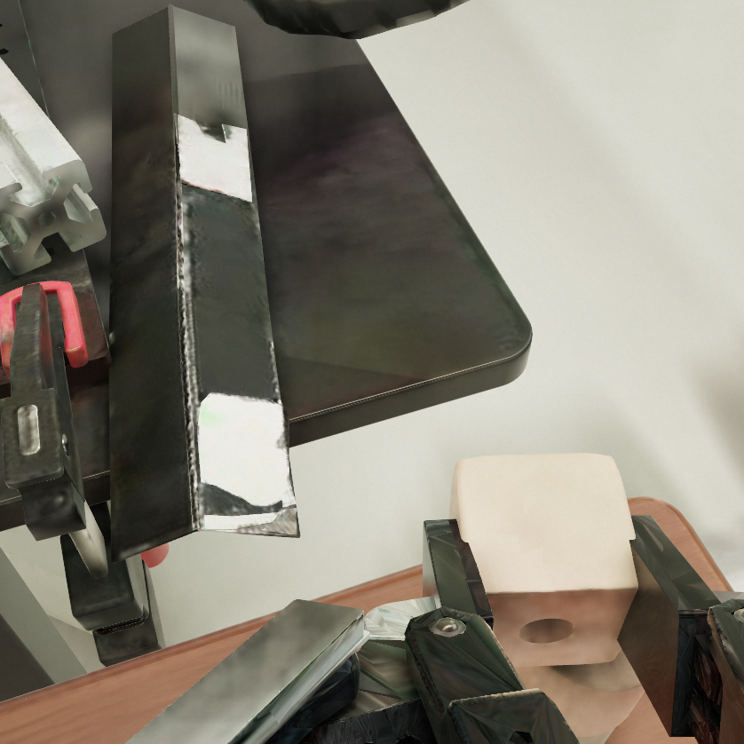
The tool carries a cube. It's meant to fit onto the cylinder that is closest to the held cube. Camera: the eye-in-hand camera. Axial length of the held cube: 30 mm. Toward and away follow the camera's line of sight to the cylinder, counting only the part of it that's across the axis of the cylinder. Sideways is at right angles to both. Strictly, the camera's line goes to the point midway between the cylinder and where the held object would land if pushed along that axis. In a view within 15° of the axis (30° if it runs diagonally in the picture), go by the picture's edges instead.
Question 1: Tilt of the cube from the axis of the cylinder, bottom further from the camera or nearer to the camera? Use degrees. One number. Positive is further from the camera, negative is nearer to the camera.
-2
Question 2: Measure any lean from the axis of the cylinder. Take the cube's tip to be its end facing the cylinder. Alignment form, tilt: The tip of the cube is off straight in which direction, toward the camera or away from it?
The tip is off straight by 2° toward the camera.
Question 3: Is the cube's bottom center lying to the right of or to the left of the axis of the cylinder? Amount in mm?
14.1 mm left
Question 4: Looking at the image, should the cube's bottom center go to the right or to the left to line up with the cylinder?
Right
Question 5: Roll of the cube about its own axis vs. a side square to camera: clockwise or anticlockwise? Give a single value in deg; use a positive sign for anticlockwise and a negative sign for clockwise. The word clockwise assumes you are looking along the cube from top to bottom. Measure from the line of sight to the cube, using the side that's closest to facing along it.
20
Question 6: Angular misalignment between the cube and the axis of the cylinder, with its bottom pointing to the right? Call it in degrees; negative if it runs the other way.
1
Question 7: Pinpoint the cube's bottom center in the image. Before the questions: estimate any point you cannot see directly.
[526, 599]
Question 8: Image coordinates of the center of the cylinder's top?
[598, 618]
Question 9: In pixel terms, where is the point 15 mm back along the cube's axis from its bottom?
[536, 561]
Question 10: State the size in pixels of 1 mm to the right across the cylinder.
5.3
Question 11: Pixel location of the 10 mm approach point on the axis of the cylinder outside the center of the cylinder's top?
[608, 596]
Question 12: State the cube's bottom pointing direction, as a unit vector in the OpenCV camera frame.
[0.00, 0.64, 0.76]
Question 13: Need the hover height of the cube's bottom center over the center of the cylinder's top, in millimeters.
2.1
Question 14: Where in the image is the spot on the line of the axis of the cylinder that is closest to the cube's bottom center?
[600, 613]
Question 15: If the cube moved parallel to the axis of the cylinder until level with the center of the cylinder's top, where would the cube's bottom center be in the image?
[525, 604]
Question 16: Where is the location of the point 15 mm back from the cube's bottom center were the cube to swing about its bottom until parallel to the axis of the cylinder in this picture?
[536, 564]
